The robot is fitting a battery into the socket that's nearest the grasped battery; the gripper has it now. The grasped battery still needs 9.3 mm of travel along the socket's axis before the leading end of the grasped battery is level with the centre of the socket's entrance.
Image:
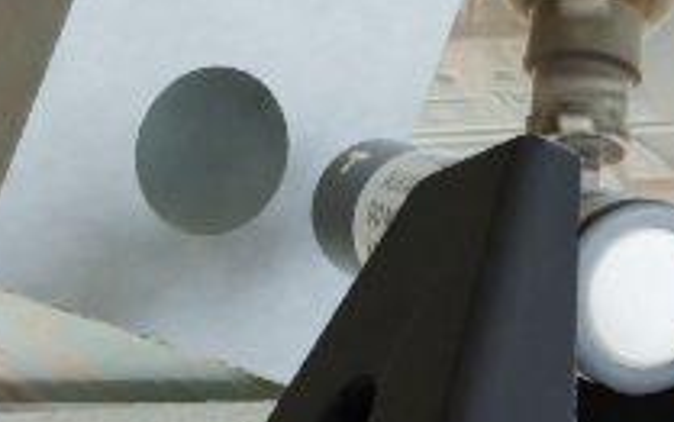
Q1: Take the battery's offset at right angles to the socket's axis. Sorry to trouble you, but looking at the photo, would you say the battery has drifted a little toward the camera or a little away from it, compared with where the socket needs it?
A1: away

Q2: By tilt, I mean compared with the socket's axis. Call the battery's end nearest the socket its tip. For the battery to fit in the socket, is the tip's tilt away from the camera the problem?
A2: Yes

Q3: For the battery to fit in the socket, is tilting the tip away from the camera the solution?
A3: No

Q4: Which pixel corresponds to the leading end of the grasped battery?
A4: [371, 207]

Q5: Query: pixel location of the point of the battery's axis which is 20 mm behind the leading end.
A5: [475, 242]

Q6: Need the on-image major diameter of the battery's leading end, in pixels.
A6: 140

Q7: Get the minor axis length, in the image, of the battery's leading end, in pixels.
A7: 131

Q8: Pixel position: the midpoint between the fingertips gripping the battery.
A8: [589, 198]

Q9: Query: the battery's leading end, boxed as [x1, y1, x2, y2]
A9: [304, 138, 437, 277]

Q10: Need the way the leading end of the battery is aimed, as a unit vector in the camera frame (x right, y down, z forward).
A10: [-0.28, -0.03, 0.96]

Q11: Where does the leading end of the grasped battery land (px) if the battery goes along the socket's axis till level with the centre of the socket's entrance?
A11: [308, 185]

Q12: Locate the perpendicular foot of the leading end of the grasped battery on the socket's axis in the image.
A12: [273, 172]

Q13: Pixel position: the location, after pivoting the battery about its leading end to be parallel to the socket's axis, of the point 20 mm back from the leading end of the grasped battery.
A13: [532, 264]
